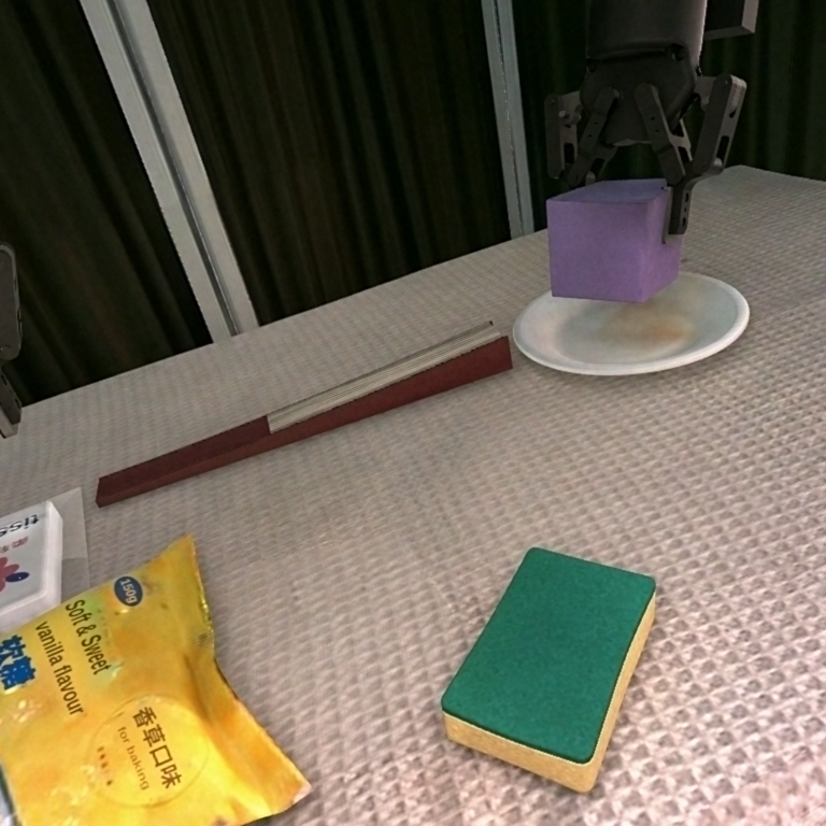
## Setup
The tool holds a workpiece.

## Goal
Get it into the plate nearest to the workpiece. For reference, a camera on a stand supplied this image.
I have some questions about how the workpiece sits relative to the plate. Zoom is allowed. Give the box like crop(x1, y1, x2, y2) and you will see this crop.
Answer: crop(376, 110, 826, 560)
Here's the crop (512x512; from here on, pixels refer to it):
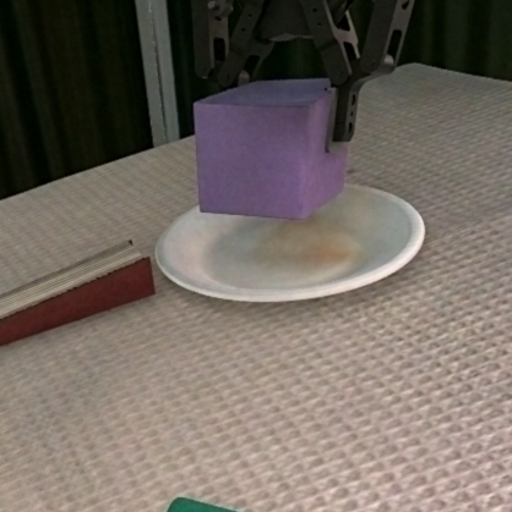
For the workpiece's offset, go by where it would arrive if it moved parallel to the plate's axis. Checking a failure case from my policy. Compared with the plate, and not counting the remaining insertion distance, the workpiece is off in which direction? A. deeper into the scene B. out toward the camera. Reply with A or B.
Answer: B
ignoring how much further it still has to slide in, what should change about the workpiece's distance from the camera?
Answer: make it farther
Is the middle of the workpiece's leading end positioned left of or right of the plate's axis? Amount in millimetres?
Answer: 3.4 mm left
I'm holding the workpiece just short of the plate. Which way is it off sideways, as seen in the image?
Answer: Left.
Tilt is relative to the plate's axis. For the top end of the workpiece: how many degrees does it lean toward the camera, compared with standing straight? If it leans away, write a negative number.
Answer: -6°
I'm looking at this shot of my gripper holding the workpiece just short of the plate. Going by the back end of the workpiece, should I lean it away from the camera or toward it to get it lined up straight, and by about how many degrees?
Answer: Toward the camera, 6°
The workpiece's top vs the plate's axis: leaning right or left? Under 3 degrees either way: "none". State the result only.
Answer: none
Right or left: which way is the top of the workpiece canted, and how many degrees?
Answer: Right, 2 degrees
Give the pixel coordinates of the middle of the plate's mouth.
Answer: [279, 234]
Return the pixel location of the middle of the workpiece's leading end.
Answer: [272, 201]
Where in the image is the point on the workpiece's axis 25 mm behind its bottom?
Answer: [272, 164]
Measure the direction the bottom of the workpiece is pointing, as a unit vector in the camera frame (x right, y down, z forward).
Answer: [0.14, 0.88, 0.46]
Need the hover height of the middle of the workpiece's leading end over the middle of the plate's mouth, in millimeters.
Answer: 28.7
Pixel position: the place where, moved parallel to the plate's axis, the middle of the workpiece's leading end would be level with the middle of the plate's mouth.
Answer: [274, 240]
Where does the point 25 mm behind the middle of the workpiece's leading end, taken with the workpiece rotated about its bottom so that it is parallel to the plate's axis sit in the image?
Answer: [270, 165]
